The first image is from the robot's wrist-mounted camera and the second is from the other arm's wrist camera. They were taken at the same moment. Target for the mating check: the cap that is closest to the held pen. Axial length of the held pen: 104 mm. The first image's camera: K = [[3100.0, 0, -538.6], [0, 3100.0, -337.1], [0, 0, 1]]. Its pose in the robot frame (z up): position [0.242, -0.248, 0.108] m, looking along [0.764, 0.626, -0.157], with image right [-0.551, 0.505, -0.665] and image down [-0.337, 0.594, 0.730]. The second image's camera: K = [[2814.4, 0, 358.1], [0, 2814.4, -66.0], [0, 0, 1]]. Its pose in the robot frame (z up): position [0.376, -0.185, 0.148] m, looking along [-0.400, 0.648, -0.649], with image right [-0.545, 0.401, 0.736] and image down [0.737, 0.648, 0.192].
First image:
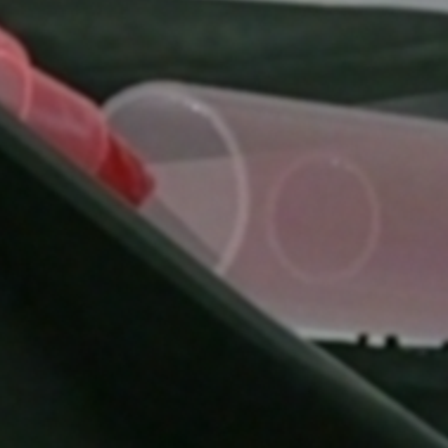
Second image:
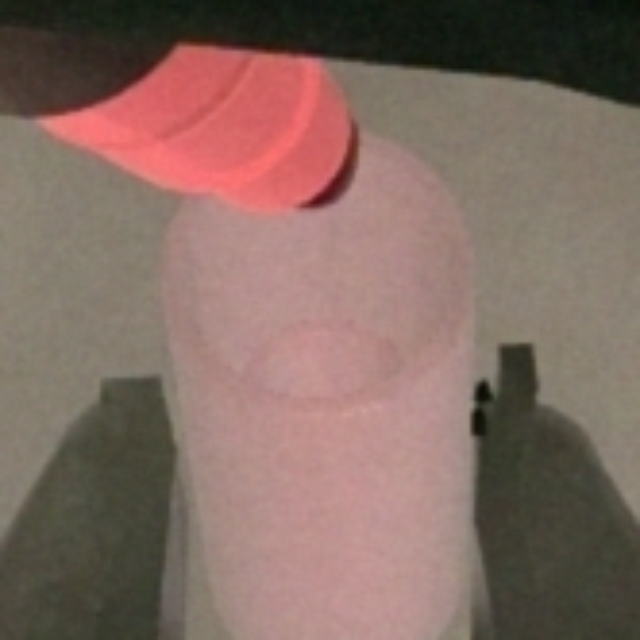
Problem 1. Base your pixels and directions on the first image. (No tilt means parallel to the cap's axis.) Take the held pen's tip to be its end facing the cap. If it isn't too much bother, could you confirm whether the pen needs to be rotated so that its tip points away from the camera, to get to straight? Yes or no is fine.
Yes
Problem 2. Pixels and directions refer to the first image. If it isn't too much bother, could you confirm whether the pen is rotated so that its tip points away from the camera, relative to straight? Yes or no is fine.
No
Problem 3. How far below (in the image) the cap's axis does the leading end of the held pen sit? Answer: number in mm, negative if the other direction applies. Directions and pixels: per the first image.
+0.3
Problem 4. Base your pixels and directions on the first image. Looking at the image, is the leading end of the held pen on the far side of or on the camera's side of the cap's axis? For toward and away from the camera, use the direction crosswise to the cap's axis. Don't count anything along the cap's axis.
Camera's side
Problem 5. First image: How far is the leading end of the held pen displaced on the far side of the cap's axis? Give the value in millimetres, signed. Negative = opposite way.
-2.2
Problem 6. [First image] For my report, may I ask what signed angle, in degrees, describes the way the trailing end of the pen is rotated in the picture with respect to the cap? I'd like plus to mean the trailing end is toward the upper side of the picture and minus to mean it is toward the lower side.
+15°
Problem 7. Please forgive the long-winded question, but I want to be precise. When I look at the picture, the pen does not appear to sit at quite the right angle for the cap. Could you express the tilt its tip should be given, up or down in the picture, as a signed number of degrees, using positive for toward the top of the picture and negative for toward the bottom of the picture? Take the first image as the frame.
+15°
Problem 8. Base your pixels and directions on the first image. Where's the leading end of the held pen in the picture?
(146, 199)
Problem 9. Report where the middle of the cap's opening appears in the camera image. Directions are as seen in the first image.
(156, 196)
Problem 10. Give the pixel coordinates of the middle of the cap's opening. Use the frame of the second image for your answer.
(317, 267)
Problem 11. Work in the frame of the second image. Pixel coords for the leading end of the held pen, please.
(333, 180)
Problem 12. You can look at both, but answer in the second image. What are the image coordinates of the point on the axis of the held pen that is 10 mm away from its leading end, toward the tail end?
(246, 104)
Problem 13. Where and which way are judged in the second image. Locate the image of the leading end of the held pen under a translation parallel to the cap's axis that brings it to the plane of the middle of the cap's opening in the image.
(335, 218)
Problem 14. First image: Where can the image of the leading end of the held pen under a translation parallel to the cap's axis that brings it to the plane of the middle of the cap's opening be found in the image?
(188, 205)
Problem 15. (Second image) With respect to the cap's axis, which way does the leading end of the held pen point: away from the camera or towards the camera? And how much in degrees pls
Away, 6 degrees
